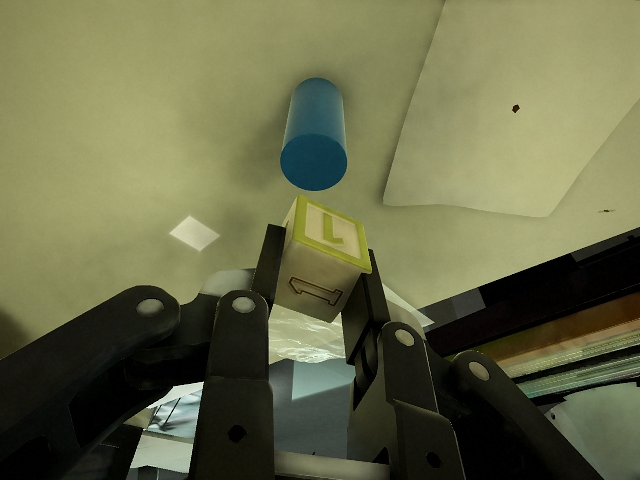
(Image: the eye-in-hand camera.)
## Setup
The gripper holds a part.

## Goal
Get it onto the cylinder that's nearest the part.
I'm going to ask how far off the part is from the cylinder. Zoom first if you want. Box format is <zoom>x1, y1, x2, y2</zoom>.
<zoom>190, 90, 440, 340</zoom>
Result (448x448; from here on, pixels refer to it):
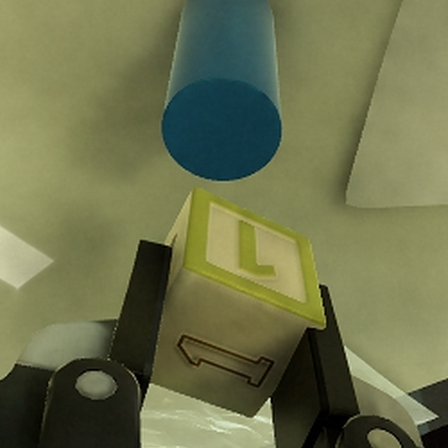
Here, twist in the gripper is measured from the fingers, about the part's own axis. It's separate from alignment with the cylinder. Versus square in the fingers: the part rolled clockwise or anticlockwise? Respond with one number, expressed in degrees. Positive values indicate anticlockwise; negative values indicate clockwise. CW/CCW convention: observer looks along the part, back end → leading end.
-10
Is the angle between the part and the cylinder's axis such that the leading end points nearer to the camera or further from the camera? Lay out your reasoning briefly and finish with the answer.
If it were straight, the part would be seen about 46° from end-on
It's seen about 36° from end-on
Its back end leans 46 - 36 = 10° nearer to the camera, so its leading end points further from the camera
Answer: further
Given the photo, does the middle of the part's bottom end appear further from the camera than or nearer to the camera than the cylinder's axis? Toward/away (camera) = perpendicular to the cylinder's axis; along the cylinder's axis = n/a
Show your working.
Leading end at [224, 261], cylinder at [221, 134]
Gap along the axis ≈ 24.1 mm
Pushed straight on, it lands at [226, 195]
Its miss has a component of 60.3 px further from the camera
Scale that way ≈ 3.25 px/mm
Offset = 60.3 / 3.25 = 18.6 mm
Answer: further
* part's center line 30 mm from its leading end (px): [220, 353]
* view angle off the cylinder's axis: 34°
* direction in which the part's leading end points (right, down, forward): [0.01, -0.59, 0.80]
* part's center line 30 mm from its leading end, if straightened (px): [220, 371]
